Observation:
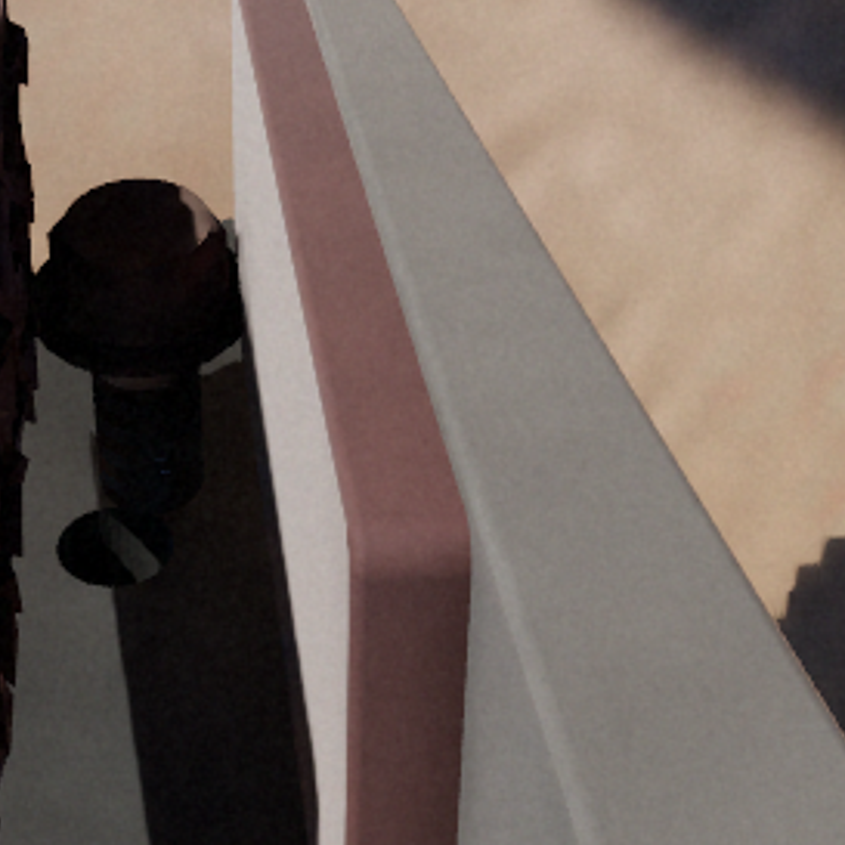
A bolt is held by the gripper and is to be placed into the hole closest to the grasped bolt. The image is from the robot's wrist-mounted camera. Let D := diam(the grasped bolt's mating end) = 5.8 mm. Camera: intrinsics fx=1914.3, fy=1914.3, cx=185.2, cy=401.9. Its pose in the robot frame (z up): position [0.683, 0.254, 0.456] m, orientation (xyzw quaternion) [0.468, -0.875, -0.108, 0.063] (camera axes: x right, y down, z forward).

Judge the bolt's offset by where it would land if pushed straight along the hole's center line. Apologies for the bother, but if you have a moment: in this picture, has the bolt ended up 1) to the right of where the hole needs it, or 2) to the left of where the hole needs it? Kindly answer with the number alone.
1
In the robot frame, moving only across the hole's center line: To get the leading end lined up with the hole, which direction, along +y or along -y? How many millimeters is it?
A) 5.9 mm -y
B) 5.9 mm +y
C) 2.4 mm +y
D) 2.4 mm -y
C
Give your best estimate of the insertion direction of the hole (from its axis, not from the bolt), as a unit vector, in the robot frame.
[-0.78, 0.48, -0.41]
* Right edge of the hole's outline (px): (173, 542)
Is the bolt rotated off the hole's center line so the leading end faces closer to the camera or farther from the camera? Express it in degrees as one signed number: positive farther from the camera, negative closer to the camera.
4
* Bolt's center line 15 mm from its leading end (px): (139, 274)
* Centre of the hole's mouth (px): (114, 546)
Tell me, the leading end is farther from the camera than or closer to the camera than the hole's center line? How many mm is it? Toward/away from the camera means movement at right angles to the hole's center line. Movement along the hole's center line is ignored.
Farther, 2.2 mm
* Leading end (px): (152, 484)
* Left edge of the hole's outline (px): (56, 550)
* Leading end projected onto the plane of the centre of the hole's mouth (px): (154, 517)
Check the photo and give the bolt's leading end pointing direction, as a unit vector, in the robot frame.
[-0.75, 0.46, -0.47]
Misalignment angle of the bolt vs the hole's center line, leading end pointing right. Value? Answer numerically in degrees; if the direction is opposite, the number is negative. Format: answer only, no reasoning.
0
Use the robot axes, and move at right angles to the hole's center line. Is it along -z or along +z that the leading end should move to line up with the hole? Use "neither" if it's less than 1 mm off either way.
+z
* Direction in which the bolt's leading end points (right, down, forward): [0.03, 0.74, 0.68]
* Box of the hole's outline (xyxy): [56, 507, 173, 587]
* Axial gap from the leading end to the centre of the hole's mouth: 2.5 mm
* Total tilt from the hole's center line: 4°
